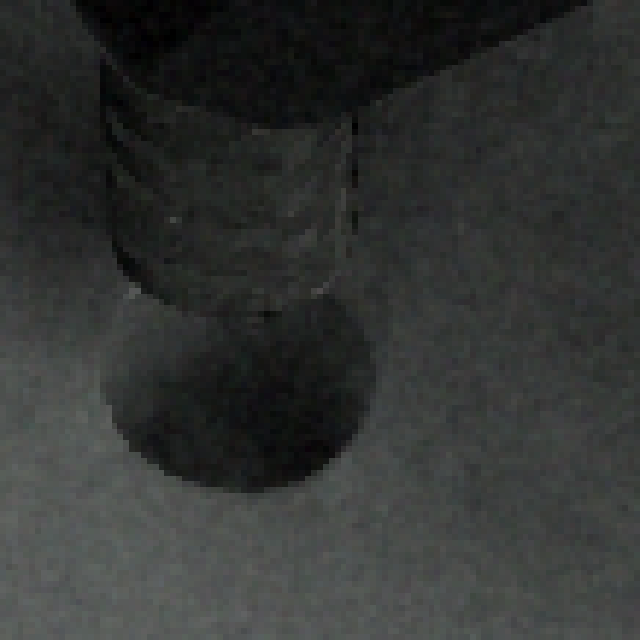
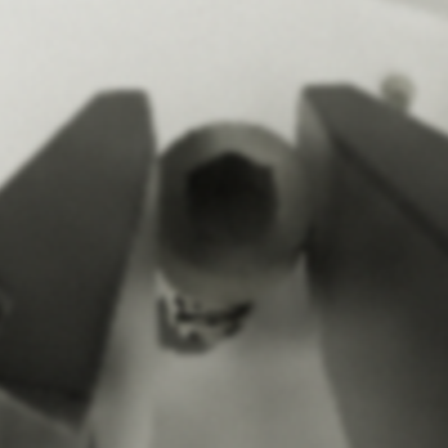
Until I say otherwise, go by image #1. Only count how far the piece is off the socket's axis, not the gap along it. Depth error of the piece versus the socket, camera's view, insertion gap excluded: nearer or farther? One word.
farther

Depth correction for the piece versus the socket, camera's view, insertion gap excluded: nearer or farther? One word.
nearer

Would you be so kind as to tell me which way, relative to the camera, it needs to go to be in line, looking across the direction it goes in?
Toward the camera

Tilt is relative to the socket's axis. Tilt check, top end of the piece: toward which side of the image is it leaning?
Left

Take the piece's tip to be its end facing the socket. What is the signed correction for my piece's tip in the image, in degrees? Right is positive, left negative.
-4°

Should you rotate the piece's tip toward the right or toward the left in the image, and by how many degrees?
Toward the left, 4°
